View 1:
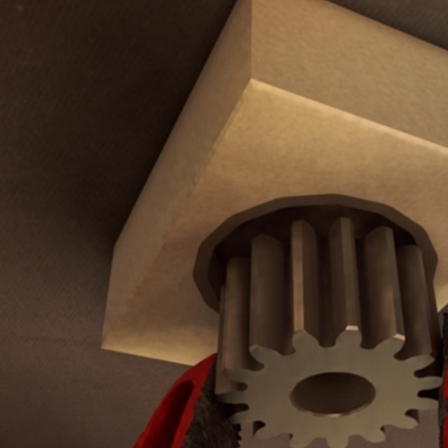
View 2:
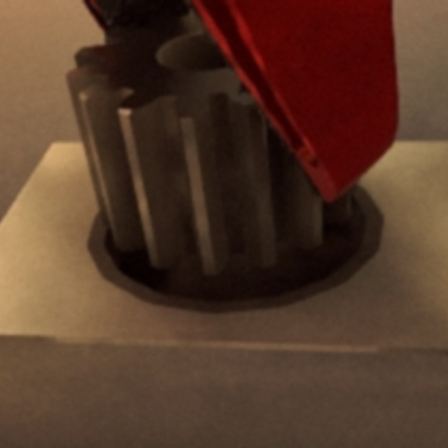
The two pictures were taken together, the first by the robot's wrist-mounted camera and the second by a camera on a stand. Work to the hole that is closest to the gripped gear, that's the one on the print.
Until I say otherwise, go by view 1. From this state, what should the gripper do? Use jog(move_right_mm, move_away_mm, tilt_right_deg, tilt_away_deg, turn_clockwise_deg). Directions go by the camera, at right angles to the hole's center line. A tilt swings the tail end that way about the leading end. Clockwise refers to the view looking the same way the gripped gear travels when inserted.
jog(-2.0, 0.1, 0, 3, 0)
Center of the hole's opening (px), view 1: (316, 274)
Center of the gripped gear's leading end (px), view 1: (327, 287)
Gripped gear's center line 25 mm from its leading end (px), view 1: (332, 394)
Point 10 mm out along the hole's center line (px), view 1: (318, 315)
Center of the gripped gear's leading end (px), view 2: (228, 200)
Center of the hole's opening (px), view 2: (234, 223)
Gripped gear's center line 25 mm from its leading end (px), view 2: (209, 50)
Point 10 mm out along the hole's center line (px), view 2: (230, 169)
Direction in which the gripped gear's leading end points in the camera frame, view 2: [0.10, 0.72, 0.69]
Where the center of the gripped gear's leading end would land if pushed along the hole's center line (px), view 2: (229, 218)
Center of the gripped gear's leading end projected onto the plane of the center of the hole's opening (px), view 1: (326, 273)
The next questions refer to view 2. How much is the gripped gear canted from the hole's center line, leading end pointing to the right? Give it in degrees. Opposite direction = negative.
+3
